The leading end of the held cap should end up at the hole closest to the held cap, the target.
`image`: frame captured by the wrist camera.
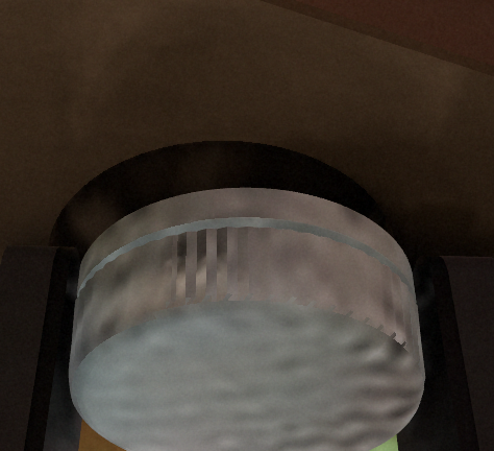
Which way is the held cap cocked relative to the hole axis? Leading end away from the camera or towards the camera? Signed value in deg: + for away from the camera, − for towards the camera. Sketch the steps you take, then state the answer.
Leading end at (242, 293)
10 mm back along its center line: (243, 376)
If it were straight, that would be at (245, 370)
The difference has a component of 6.2 px away from the camera
At about 5.84 px/mm, that's 6.2 / 5.84 = 1.1 mm
Its tail end leans asin(1.1 / 10) = 6° that way, so its leading end points towards the camera
Final answer: -6
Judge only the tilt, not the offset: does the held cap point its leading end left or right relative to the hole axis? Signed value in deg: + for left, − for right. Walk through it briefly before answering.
Leading end at (242, 293)
10 mm back along its center line: (243, 376)
If it were straight, that would be at (245, 370)
The difference has a component of 1.6 px left
At about 9.97 px/mm, that's 1.6 / 9.97 = 0.2 mm
Its tail end leans asin(0.2 / 10) = 1° that way, so its leading end points right
Final answer: -1
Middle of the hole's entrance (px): (220, 272)
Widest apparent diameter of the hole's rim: 349 px
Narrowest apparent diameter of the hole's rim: 232 px
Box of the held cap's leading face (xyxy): [77, 186, 412, 375]
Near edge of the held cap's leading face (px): (242, 185)
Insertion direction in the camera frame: [0.03, -0.72, 0.70]
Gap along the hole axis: 3.5 mm
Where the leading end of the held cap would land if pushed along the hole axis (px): (242, 269)
